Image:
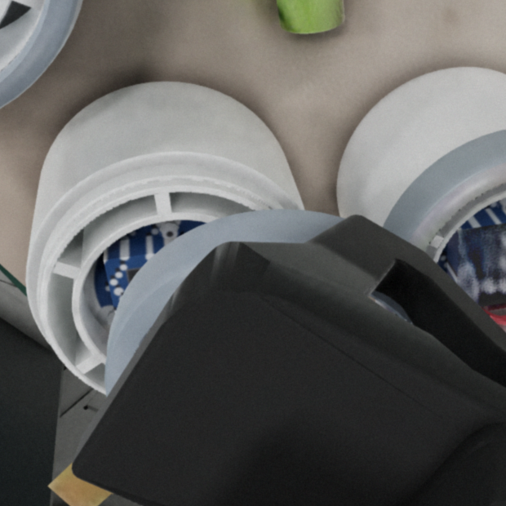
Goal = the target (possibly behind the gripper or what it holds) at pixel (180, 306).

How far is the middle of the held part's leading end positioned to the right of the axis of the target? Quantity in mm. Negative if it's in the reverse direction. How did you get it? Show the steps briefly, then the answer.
Leading end at (285, 361), target at (180, 306)
Gap along the axis ≈ 22.2 mm
Pushed straight on, it lands at (266, 292)
Its miss has a component of 87.0 px right
Scale that way ≈ 5.2 px/mm
Offset = 87.0 / 5.2 = 16.7 mm
Answer: 16.7
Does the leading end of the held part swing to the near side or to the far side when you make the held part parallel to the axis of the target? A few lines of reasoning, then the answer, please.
If it were straight, the held part would be seen about 39° from end-on
It's seen about 37° from end-on
Its tail end leans 39 - 37 = 2° to the near side, so its leading end points to the far side
Answer: Near side
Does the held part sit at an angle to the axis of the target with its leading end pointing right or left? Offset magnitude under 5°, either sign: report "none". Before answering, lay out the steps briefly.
Leading end at (285, 361)
10 mm back along its center line: (283, 399)
If it were straight, that would be at (295, 399)
The difference has a component of 11.3 px left
At about 6.12 px/mm, that's 11.3 / 6.12 = 1.8 mm
Its tail end leans asin(1.8 / 10) = 10° that way, so its leading end points right
Answer: Right
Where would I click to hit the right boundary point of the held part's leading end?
(457, 346)
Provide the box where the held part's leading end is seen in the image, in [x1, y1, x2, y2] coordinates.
[111, 208, 456, 487]
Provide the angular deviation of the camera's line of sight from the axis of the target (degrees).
34°
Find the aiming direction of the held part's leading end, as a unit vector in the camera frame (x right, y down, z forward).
[-0.02, -0.50, 0.86]
